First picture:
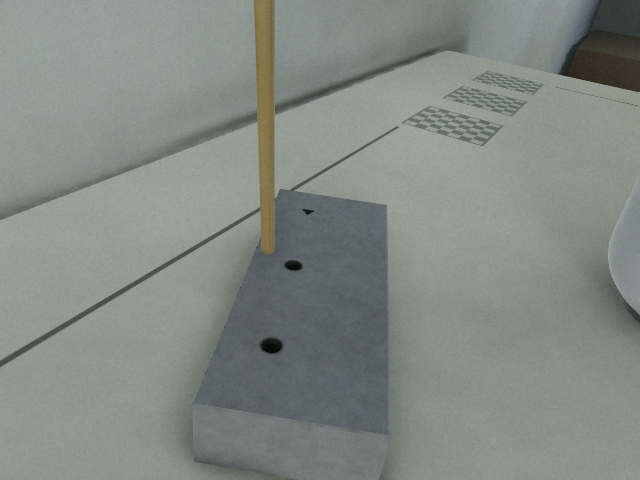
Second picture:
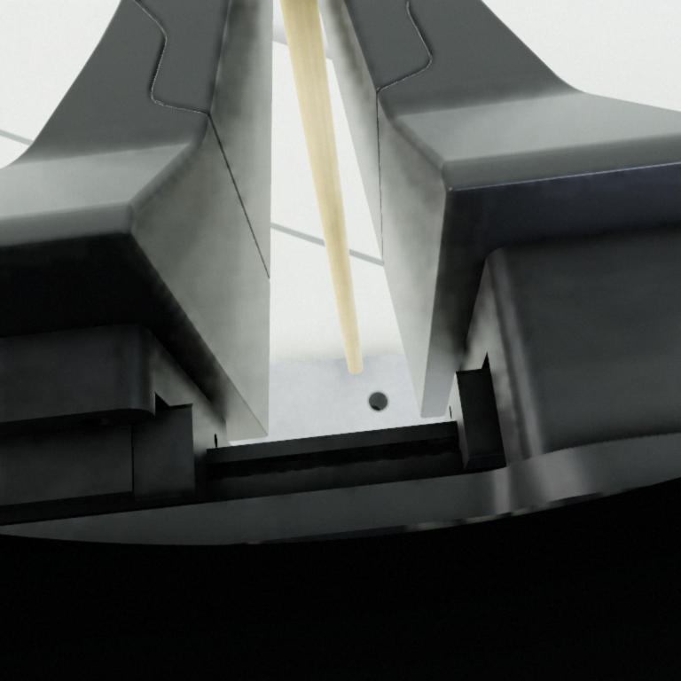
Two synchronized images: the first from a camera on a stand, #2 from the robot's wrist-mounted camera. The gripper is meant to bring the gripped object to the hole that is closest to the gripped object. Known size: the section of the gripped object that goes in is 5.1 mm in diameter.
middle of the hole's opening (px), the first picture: (293,265)
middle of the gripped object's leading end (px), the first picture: (268,250)
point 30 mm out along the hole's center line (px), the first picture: (300,197)
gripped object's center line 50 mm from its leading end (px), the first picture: (266,127)
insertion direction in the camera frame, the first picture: [-0.11, 0.84, 0.52]
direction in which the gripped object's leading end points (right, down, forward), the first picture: [-0.05, 0.77, 0.64]
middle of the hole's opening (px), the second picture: (378,401)
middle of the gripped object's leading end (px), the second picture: (355,368)
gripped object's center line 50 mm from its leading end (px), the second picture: (346,306)
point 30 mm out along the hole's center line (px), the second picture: (389,374)
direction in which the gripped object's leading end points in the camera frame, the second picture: [0.07, 0.38, 0.92]
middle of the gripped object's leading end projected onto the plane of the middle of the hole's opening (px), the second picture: (352,377)
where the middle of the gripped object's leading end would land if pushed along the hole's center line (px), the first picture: (266,273)
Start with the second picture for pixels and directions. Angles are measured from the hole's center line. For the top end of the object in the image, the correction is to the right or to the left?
right
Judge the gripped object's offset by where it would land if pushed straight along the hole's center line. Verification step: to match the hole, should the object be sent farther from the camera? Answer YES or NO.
NO
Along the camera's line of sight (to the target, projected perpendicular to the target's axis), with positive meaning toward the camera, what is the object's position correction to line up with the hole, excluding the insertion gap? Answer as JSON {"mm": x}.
{"mm": 5.1}
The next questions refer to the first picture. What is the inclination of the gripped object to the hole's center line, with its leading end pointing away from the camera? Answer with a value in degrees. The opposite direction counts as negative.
8
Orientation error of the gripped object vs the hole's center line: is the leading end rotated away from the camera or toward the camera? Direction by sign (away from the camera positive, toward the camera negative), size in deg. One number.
8
